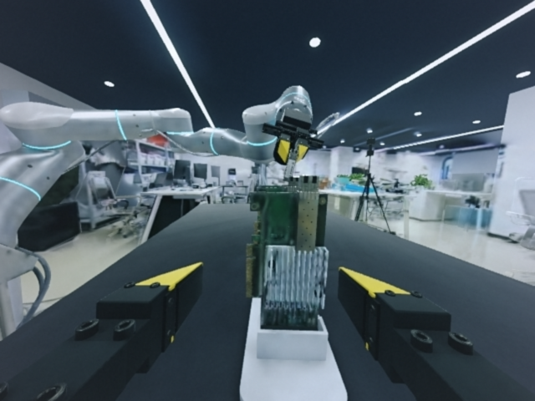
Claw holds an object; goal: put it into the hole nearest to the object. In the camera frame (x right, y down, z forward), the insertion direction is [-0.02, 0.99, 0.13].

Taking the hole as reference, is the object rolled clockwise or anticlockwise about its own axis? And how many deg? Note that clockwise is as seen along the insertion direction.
Can't tell exactly from this view: somewhere between 45° clockwise and 12° anticlockwise. I'd look again from closer, or from another side.
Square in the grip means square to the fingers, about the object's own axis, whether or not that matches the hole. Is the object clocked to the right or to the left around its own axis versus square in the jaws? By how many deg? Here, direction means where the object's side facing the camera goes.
Unclear from this view: somewhere between 31° left and 27° right. I'd look again from closer, or from another side.
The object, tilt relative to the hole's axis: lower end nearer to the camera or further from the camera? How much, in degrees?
Unclear from this view: probably between 19° nearer and 10° further. A closer look or another angle would help.
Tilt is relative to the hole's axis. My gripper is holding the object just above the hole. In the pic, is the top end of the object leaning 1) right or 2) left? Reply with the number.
1
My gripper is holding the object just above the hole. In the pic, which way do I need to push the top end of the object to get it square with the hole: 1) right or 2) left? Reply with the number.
2
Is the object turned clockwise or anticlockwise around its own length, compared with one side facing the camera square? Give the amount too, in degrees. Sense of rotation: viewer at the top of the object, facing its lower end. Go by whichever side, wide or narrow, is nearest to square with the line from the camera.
Hard to tell from this view: somewhere between 7° clockwise and 51° anticlockwise. A closer look or another angle would help.
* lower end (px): x=286, y=182
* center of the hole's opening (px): x=286, y=184
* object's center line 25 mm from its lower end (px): x=290, y=168
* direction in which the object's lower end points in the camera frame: [-0.25, 0.96, -0.12]
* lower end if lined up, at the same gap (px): x=286, y=182
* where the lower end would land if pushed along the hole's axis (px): x=286, y=184
